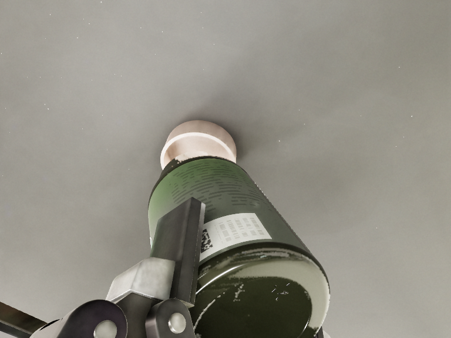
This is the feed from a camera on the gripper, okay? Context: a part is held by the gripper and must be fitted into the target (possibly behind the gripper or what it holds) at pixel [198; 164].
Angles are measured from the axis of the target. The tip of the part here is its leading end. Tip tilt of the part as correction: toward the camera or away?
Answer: As correction, the tip should be tilted 18° toward the camera.

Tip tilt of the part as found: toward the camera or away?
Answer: As found, the tip is tilted 18° away from the camera.

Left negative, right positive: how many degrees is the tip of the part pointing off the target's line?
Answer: -15°

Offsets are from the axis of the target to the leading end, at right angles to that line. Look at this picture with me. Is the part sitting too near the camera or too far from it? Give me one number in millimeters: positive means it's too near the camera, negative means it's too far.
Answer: -2.1 mm
